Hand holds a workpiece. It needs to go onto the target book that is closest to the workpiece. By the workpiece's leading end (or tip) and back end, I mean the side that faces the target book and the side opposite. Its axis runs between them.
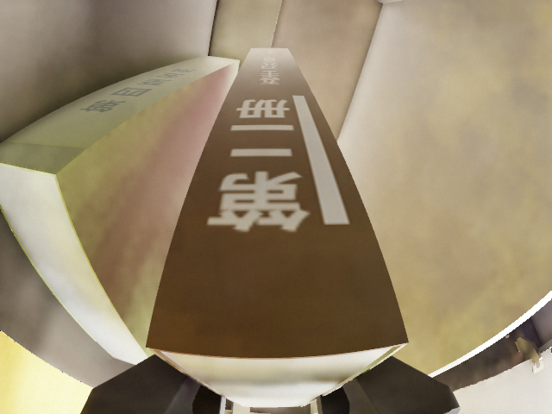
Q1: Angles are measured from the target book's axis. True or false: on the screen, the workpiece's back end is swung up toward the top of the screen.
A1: True
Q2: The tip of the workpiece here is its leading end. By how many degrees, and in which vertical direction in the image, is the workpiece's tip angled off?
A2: 11° down
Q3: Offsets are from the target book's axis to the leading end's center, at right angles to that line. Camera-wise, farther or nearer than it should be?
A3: Nearer
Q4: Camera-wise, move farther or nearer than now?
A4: Farther
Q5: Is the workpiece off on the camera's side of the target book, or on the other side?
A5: the camera's side
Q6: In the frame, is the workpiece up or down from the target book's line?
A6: It's down from the line in the frame.
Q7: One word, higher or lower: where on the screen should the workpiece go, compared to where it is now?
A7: higher
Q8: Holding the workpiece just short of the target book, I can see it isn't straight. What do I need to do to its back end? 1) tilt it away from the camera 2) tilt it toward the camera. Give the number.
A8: 1
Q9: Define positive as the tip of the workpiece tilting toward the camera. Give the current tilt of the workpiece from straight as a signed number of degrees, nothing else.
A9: -4
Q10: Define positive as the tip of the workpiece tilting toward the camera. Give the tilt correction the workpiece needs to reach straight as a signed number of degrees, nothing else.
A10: 4
